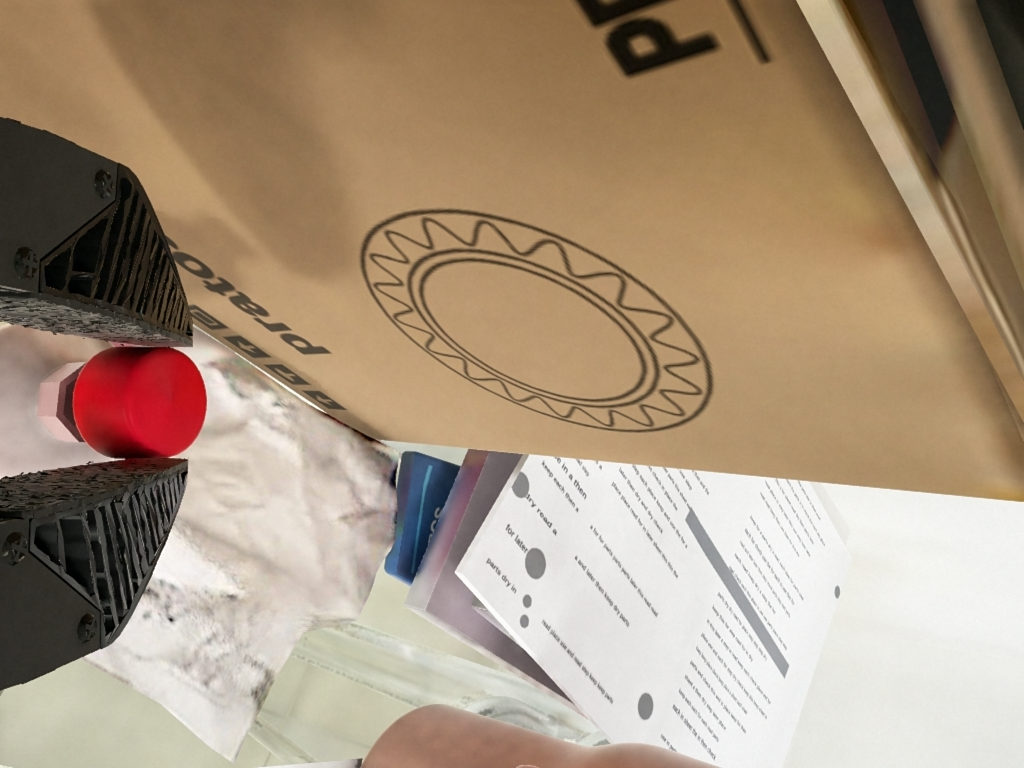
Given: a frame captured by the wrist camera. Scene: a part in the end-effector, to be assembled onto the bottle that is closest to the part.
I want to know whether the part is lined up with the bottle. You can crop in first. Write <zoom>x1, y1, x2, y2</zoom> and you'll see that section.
<zoom>60, 300, 230, 470</zoom>
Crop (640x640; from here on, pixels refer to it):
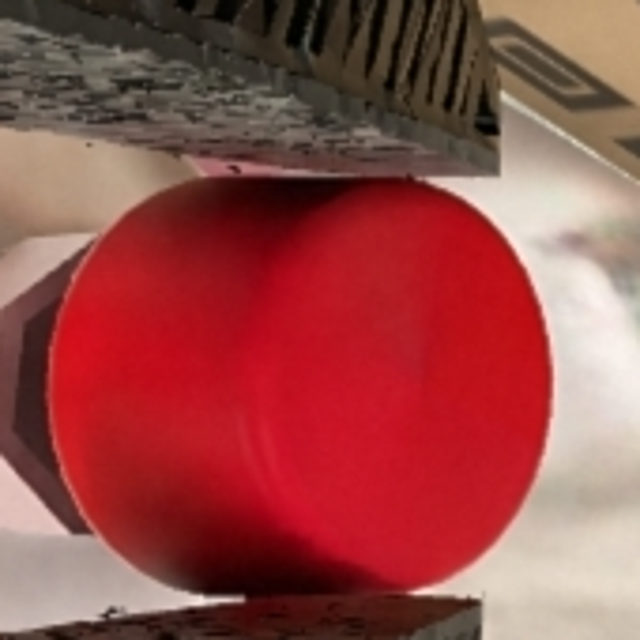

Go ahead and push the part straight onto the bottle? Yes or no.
No. Swing the part's rear end 22 deg toward the viewer, pivoting on its leading end. Then slide it straight on.

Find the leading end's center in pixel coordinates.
(209, 386)

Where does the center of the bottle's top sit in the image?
(153, 386)

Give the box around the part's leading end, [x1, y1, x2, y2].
[32, 176, 366, 595]

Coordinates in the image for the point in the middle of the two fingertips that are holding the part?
(417, 385)

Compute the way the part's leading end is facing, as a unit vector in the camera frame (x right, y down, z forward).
[-0.93, 0.01, 0.37]

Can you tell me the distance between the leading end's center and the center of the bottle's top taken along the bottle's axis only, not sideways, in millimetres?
7.3 mm

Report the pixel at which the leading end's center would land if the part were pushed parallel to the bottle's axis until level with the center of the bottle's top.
(158, 385)

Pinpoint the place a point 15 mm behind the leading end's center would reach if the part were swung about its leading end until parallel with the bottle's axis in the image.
(323, 388)
